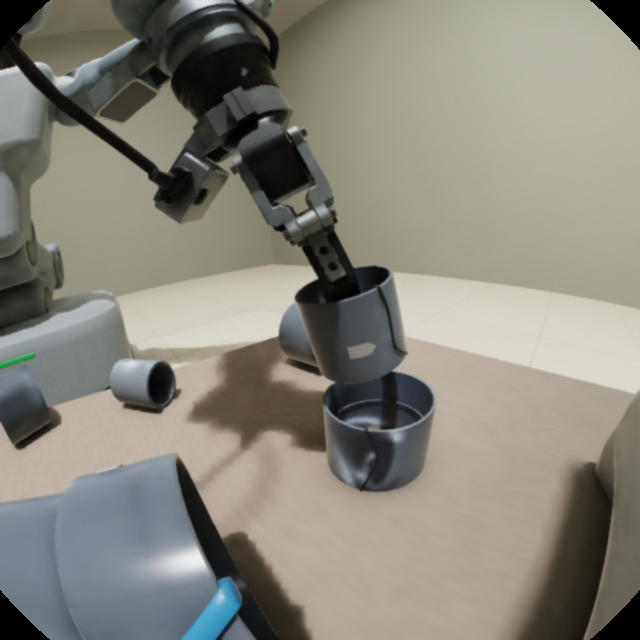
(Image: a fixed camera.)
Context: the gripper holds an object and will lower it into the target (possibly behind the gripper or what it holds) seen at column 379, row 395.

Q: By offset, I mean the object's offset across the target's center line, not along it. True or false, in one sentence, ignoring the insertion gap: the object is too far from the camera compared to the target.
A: True, it is too far from the camera.
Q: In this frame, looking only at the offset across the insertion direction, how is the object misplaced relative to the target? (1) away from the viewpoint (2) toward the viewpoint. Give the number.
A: 1
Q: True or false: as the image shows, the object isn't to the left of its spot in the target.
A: False
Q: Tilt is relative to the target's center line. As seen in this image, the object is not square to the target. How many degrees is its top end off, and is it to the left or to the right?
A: 12 degrees, to the left
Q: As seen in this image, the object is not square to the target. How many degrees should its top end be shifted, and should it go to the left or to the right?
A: 12 degrees, to the right
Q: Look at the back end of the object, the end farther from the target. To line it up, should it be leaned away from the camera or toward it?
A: Away
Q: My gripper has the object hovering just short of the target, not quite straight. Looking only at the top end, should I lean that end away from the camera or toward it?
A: Away from the camera.
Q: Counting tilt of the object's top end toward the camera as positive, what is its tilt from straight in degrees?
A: 8°
